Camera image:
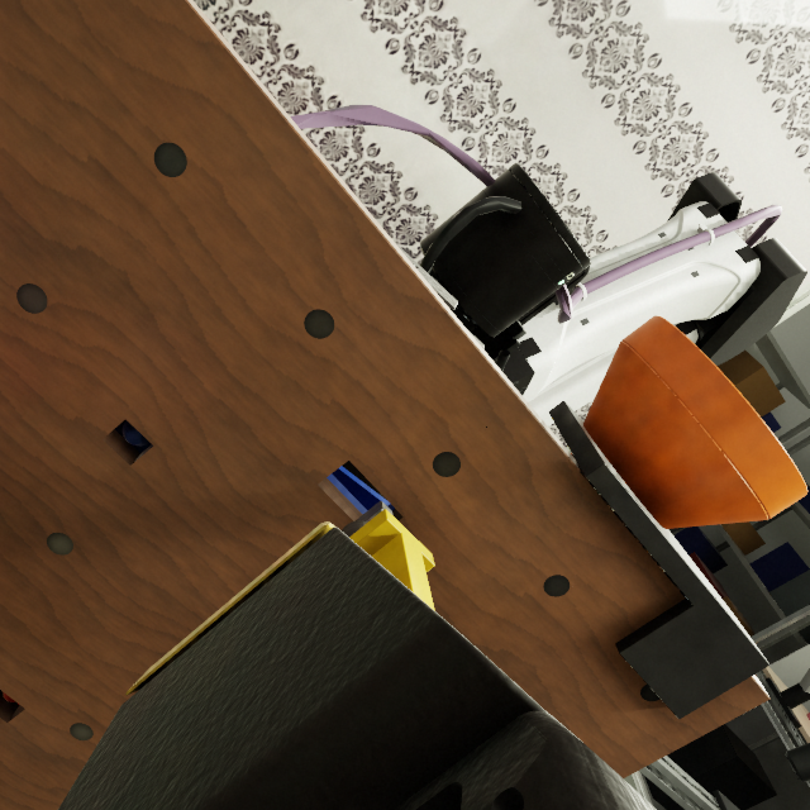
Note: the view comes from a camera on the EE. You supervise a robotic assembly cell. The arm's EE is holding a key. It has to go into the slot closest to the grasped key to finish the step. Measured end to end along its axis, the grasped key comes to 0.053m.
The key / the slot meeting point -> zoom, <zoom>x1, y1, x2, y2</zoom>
<zoom>280, 410, 450, 580</zoom>
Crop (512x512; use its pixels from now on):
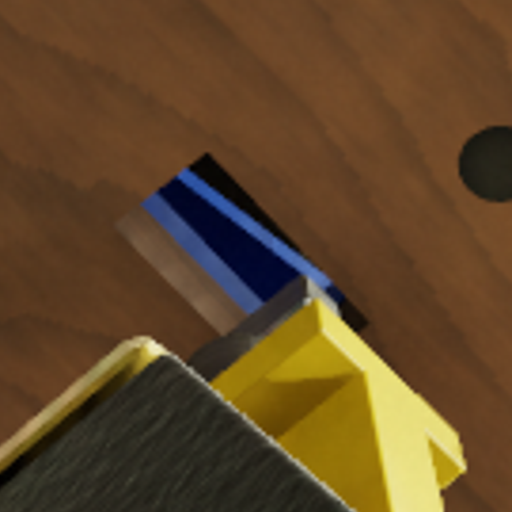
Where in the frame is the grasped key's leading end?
(235, 358)
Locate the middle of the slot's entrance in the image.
(243, 273)
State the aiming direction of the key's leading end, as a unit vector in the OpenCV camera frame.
[-0.11, -0.36, 0.93]
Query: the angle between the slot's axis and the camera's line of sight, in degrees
30
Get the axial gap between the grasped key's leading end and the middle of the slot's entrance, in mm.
7.1
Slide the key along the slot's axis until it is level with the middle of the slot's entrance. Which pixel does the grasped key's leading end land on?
(243, 306)
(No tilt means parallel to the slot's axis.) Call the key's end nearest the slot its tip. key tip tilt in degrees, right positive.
-7
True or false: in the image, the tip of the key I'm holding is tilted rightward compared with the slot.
False
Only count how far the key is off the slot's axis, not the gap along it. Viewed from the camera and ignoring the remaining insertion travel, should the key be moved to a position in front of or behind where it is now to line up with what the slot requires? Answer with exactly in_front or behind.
in_front
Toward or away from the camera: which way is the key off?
Away from the camera
